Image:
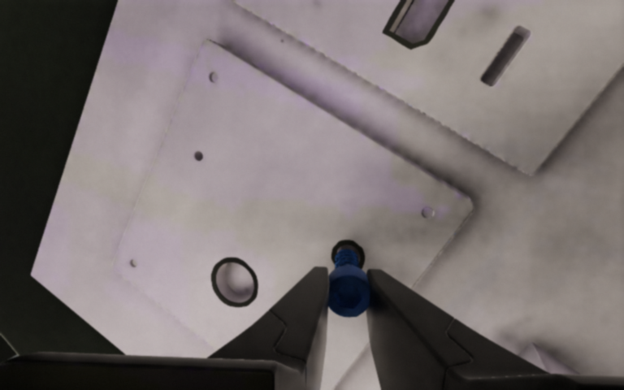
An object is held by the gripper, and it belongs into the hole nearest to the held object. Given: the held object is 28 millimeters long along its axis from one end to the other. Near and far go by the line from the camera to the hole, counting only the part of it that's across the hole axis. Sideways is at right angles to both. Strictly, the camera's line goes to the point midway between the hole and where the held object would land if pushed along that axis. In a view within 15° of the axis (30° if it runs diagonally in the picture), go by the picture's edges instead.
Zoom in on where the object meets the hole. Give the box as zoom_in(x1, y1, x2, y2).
zoom_in(290, 210, 390, 310)
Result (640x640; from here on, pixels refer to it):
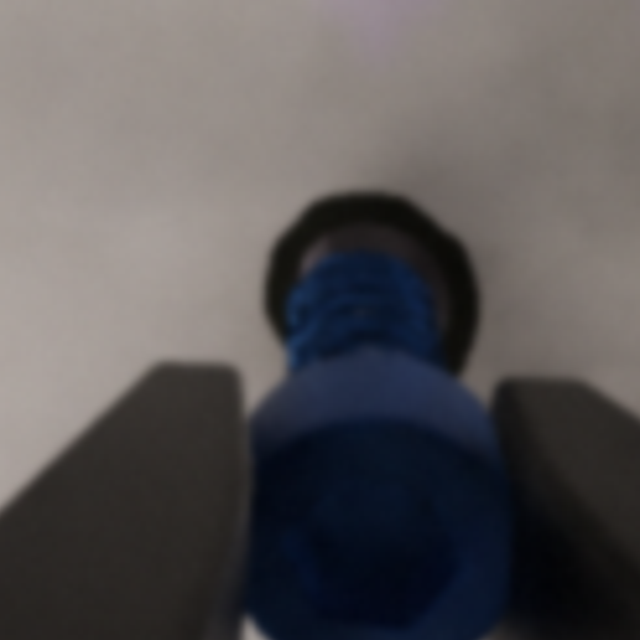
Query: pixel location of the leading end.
(361, 316)
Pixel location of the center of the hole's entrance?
(370, 300)
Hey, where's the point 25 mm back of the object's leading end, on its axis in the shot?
(373, 526)
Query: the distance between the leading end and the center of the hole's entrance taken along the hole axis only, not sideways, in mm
2.0 mm
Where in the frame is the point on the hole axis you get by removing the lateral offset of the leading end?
(363, 312)
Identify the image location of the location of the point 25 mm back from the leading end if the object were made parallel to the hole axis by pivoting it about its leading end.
(248, 510)
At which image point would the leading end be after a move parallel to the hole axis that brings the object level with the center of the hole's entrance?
(368, 304)
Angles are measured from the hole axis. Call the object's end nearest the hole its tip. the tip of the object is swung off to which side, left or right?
left
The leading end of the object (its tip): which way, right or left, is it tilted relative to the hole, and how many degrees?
Left, 12°
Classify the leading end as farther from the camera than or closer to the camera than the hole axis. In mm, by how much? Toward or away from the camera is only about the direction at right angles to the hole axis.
Farther, 0.2 mm
